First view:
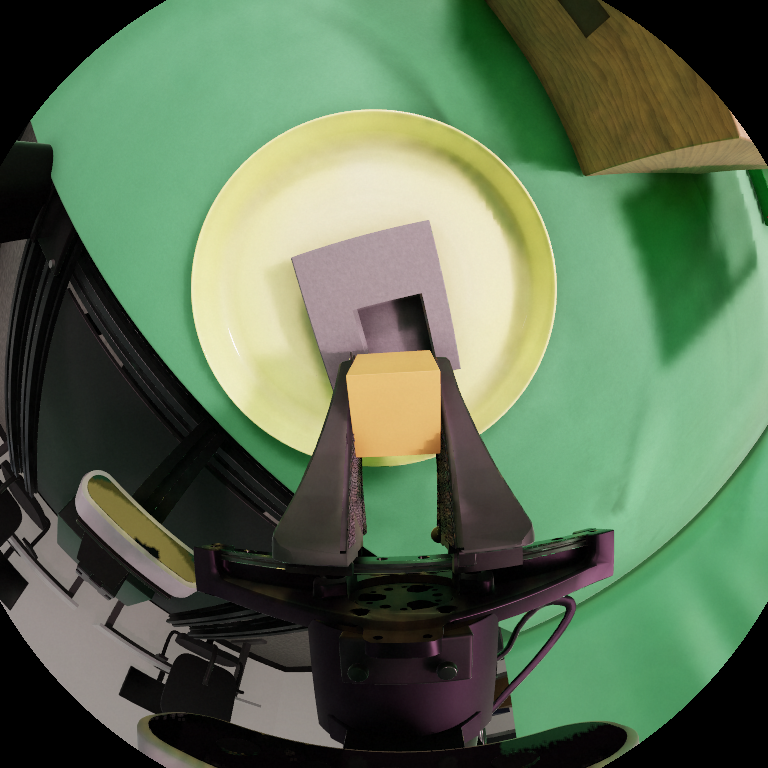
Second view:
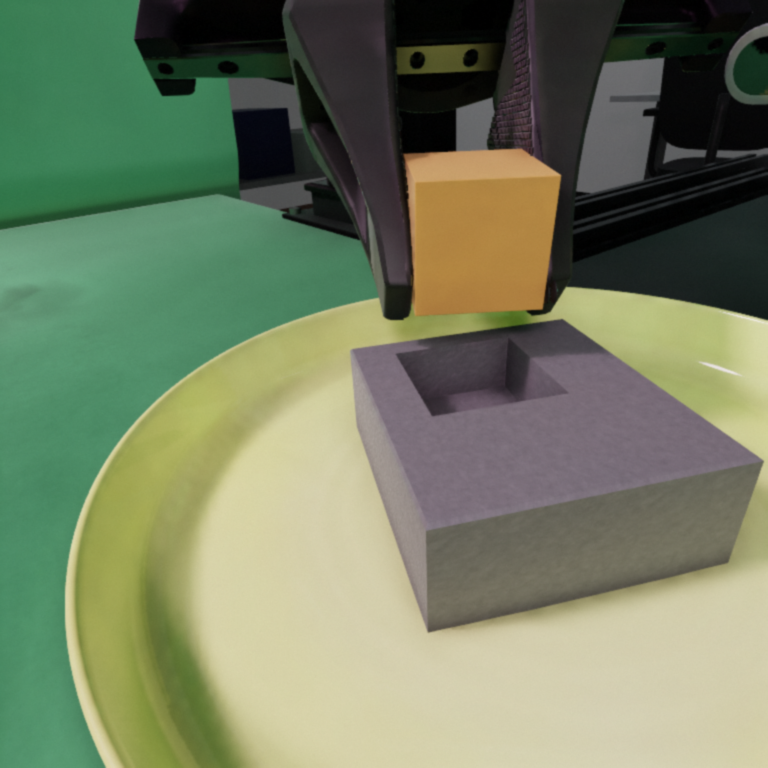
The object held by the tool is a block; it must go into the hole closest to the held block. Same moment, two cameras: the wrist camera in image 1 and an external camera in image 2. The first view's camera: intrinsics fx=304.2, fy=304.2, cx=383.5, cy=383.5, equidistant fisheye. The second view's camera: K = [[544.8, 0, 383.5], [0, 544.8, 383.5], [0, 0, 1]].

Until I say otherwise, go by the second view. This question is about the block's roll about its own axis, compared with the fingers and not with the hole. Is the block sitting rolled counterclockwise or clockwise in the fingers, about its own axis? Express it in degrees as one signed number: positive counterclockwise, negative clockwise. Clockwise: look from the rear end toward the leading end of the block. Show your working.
Across its leading end, its midline runs from [409, 290] to [525, 284]
Square in the fingers, that would run from [409, 290] to [525, 284]
So it's rolled about 0°
So: 0

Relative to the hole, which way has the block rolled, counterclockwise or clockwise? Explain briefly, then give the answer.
Across its leading end, its midline runs from [409, 290] to [525, 284]
Matched to the hole, that would run from [410, 294] to [521, 280]
So it's rolled about 10° clockwise
So: clockwise

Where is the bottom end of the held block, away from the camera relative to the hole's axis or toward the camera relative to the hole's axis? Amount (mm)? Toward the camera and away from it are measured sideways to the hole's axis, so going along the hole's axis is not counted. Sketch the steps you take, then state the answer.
The second view: leading end at [467, 287], hole at [474, 371]
The first view: leading end at [395, 387], hole at [395, 335]
Let g be the gap along the axis, d the offset away from the second view's camera, and s the offset to the right in the second view
s ≈ -2.4 mm
In the second view it looks 21.2 mm out along the axis: 0.89 g + 0.46 d = 21.2
In the first view it looks 21.4 mm out along the axis: 0.23 g + 0.95 d - 0.21 s = 21.4
Solving: g = 14.2 mm, d = 18.6 mm
So: away, 18.6 mm

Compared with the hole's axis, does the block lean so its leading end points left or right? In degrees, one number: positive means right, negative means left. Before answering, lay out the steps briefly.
Leading end at [467, 287]
20 mm back along its center line: [471, 207]
If it were straight, that would be at [469, 205]
The difference has a component of 2.6 px right
At about 4.33 px/mm, that's 2.6 / 4.33 = 0.6 mm
Its rear end leans asin(0.6 / 20) = 2° that way, so its leading end points left
So: -2

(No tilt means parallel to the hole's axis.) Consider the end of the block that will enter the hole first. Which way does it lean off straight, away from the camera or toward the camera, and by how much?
Away from the camera, 4°

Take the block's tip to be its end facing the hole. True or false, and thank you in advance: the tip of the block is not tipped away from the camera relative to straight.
False

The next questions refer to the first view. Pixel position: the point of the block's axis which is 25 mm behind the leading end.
[395, 411]

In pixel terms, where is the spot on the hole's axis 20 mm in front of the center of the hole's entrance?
[396, 347]

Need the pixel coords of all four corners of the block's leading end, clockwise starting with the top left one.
[357, 354], [430, 350], [431, 417], [364, 421]

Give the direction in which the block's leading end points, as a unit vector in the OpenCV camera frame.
[0.04, -0.32, 0.95]

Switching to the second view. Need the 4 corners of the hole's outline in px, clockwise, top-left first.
[395, 353], [508, 337], [569, 393], [432, 416]

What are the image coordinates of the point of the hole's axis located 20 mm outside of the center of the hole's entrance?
[477, 290]

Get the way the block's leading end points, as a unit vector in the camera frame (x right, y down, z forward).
[0.03, 0.84, 0.54]

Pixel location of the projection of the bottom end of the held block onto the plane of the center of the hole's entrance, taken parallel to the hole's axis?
[466, 339]

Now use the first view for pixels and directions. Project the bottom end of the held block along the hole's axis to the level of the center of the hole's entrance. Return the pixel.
[395, 375]
